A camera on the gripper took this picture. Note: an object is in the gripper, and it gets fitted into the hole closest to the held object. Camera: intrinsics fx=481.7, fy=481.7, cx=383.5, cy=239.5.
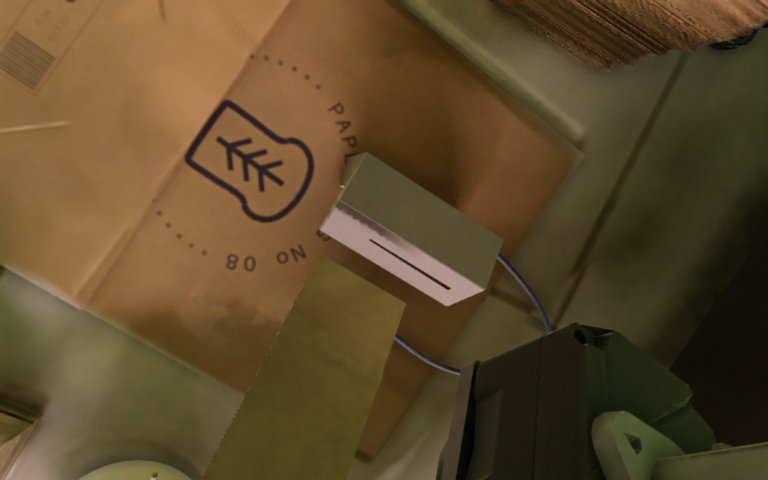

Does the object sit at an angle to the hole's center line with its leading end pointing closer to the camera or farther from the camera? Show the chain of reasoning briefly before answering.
If it were straight, the object would be seen about 68° from end-on
It's seen about 53° from end-on
Its rear end leans 68 - 53 = 15° closer to the camera, so its leading end points farther from the camera
=> Farther
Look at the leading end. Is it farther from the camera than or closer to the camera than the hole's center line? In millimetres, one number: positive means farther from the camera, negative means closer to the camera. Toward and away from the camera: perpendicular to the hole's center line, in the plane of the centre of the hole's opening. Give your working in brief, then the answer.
Leading end at (363, 279), hole at (410, 265)
Gap along the axis ≈ 22.5 mm
Pushed straight in, it lands at (383, 239)
Its miss has a component of 12.0 px closer to the camera
Scale that way ≈ 0.95 px/mm
Offset = 12.0 / 0.95 = 12.6 mm
=> -12.6
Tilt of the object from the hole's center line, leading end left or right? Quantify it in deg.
Left, 4°
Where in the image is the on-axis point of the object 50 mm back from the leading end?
(322, 377)
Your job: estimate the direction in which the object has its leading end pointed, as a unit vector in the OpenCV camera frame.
[0.28, -0.68, 0.68]
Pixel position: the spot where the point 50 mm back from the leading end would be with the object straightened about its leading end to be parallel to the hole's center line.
(310, 383)
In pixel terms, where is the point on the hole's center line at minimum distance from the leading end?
(392, 304)
